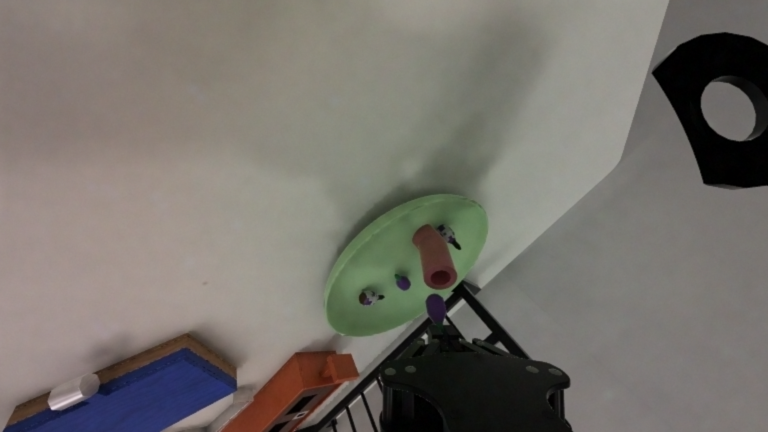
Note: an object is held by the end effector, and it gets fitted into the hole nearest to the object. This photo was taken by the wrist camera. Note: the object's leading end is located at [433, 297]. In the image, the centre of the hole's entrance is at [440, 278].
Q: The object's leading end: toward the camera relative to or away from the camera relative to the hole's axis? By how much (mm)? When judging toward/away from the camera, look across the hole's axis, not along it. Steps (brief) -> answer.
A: Leading end at [433, 297], hole at [440, 278]
Gap along the axis ≈ 11.2 mm
Pushed straight in, it lands at [431, 287]
Its miss has a component of 7.5 px away from the camera
Scale that way ≈ 0.84 px/mm
Offset = 7.5 / 0.84 = 8.9 mm
Answer: Away, 8.9 mm
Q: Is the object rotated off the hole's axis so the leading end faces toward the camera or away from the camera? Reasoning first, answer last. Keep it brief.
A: If it were straight, the object would be seen about 49° from end-on
It's seen about 56° from end-on
Its rear end leans 56 - 49 = 7° away from the camera, so its leading end points toward the camera
Answer: Toward
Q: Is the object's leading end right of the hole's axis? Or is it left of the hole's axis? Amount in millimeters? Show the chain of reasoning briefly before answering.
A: Leading end at [433, 297], hole at [440, 278]
Gap along the axis ≈ 11.2 mm
Pushed straight in, it lands at [431, 287]
Its miss has a component of 10.5 px left
Scale that way ≈ 1.17 px/mm
Offset = 10.5 / 1.17 = 9.0 mm
Answer: Left, 9.0 mm
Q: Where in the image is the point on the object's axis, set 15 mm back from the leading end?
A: [437, 313]
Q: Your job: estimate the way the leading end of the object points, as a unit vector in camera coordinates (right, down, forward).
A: [-0.01, -0.60, 0.80]
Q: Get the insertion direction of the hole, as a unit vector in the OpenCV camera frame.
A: [0.03, -0.49, 0.87]
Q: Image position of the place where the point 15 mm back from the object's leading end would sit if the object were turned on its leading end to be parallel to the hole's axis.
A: [436, 312]
